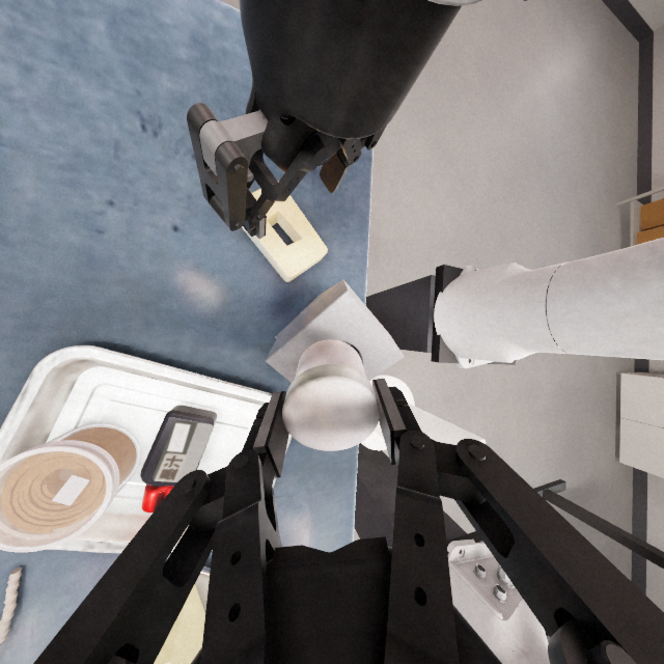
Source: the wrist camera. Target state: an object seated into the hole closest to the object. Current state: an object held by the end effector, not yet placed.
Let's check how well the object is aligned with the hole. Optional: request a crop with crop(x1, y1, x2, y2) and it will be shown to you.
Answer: crop(230, 270, 410, 450)
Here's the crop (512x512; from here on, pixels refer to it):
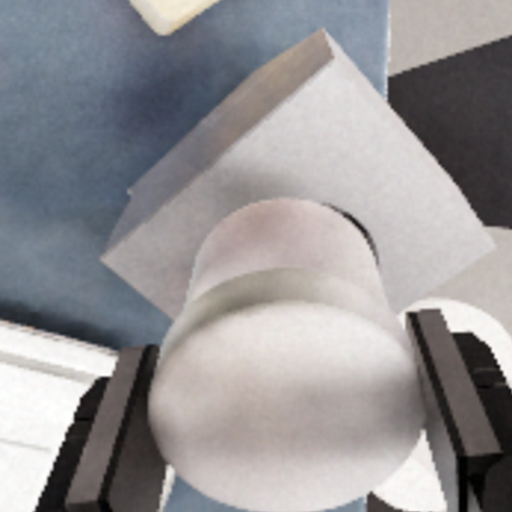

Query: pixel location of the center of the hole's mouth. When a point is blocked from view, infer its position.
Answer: (299, 270)

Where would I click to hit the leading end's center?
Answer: (285, 275)

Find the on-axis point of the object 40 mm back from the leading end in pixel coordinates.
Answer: (287, 385)

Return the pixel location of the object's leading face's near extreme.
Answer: (281, 196)

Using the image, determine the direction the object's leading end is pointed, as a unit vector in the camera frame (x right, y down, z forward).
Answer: [-0.02, -0.40, 0.91]

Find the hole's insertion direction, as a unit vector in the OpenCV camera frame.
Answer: [-0.01, -0.41, 0.91]

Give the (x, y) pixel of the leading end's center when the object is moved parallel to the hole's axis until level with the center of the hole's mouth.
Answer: (284, 215)

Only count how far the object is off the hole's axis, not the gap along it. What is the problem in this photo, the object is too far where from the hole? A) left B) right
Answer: A

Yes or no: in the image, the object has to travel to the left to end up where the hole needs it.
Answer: No

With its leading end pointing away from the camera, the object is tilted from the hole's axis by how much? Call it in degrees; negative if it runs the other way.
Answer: 0

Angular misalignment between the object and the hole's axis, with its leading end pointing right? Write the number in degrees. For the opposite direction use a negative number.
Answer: 0

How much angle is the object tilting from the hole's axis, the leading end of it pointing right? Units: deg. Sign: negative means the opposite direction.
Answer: 0

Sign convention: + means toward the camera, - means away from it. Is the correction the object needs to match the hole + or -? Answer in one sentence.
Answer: The correction is -.

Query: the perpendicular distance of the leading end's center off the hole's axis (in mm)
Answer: 21.5 mm
